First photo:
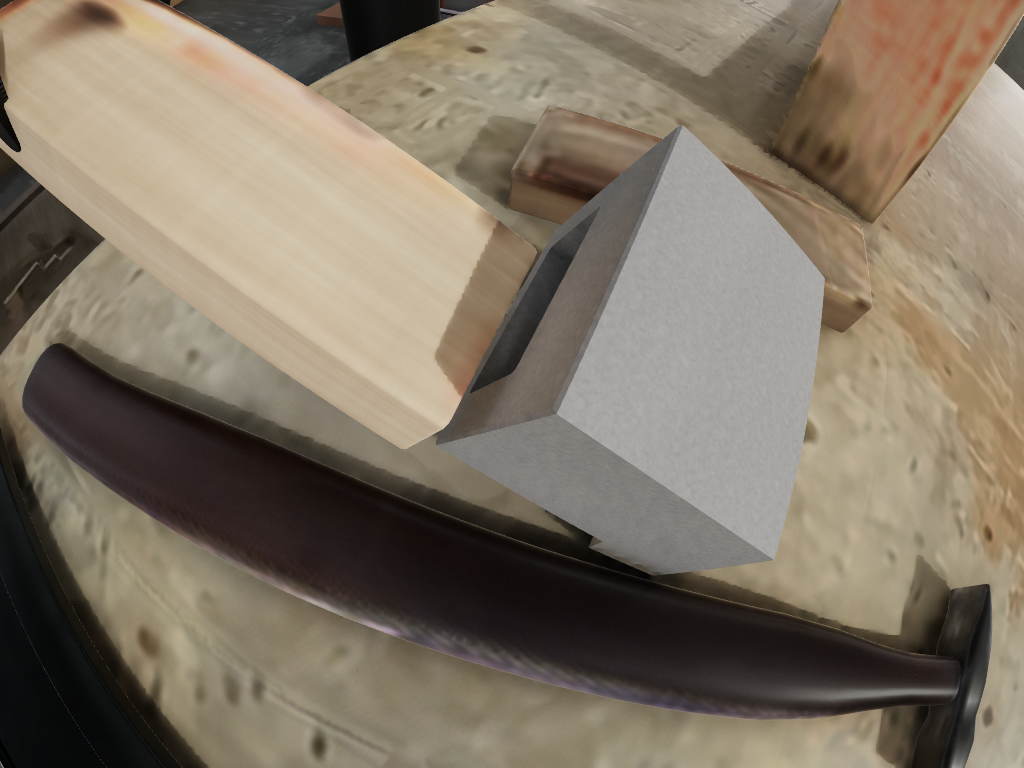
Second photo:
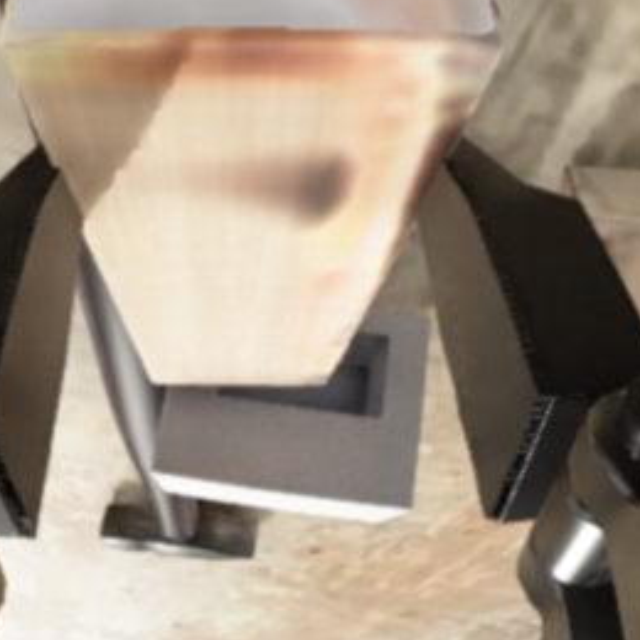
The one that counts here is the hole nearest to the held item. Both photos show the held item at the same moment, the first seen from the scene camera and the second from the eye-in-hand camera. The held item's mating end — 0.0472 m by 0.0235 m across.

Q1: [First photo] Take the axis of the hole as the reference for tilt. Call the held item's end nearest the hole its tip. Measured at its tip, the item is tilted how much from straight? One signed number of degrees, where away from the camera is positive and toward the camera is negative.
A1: +2°
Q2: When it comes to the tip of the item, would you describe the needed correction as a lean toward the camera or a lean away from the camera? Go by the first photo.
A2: Toward
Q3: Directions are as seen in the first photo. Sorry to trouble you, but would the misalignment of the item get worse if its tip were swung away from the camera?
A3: Yes
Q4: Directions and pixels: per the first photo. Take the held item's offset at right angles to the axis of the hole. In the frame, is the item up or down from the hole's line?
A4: It's down from the line in the frame.
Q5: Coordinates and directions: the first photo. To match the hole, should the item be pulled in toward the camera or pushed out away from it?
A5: Pushed out
